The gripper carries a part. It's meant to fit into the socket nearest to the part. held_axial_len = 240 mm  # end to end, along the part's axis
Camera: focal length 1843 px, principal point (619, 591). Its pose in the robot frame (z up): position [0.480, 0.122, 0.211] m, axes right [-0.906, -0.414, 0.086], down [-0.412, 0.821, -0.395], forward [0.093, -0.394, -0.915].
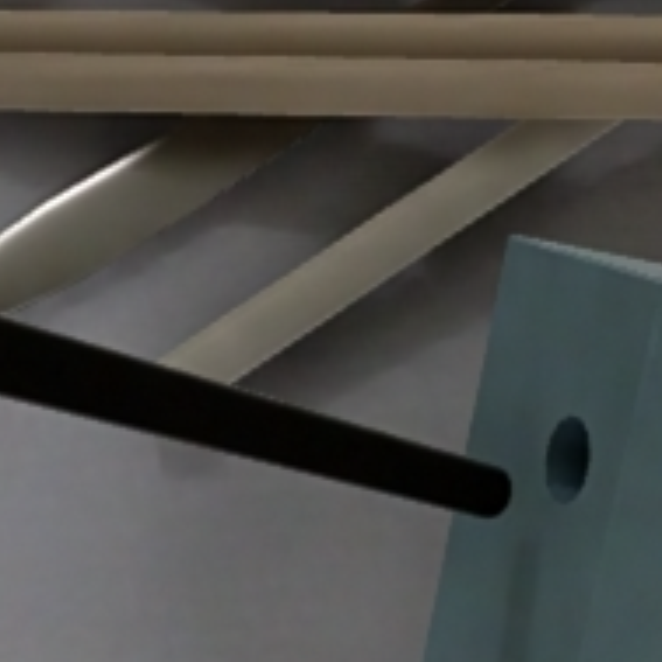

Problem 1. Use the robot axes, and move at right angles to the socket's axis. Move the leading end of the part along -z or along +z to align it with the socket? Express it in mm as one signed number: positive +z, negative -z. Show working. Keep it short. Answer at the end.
Move down in the image ≈ -3.5 mm, along [-0.29, 0.84, -0.45]
Move farther from the camera ≈ -5.0 mm, along [0.60, -0.21, -0.78]
z: -3.5 × -0.45 + -5.0 × -0.78 = 5.5 mm
Answer: 5.5
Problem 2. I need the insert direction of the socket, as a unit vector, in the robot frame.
[-0.75, -0.50, -0.44]
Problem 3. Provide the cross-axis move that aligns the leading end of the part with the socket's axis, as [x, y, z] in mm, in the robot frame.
[-2.0, -1.9, 5.5]
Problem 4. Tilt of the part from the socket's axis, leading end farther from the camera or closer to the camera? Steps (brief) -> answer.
If it were straight, the part would be seen about 62° from end-on
It's seen about 53° from end-on
Its tail end leans 62 - 53 = 9° closer to the camera, so its leading end points farther from the camera
Answer: Farther
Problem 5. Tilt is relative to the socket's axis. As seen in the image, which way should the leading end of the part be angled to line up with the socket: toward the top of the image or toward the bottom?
top
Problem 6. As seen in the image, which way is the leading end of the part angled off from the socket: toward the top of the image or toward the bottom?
bottom
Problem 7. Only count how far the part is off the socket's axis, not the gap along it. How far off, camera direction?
5.0 mm too far from the camera.
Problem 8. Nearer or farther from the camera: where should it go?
nearer
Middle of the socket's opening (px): (567, 459)
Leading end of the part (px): (500, 494)
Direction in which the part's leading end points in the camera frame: [0.73, 0.18, 0.66]
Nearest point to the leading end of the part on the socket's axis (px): (534, 455)
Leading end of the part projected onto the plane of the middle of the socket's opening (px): (532, 498)
